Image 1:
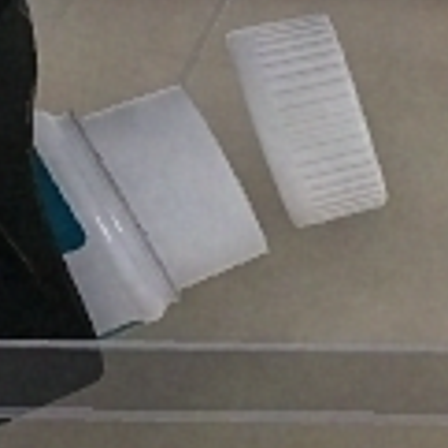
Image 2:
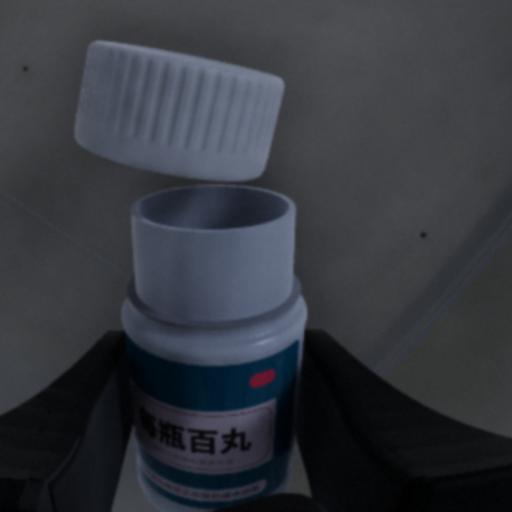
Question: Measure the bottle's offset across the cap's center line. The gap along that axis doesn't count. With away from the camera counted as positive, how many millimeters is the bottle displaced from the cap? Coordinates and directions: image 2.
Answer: -1.5 mm
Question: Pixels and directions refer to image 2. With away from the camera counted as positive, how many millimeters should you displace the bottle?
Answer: 1.5 mm
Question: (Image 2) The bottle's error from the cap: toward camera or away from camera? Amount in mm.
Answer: Toward camera, 1.5 mm.
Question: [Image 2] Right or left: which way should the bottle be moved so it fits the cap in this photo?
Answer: left
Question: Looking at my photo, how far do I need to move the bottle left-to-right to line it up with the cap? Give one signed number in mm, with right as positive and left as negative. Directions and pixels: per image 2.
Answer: -10.1 mm
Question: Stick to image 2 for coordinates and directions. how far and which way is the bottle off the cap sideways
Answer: 10.1 mm right
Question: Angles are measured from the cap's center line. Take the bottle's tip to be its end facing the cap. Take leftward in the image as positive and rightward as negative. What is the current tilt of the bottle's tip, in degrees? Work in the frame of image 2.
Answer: 13°
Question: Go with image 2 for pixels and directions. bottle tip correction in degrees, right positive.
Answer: 13
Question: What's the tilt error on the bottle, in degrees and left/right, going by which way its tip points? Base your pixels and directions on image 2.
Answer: 13° left
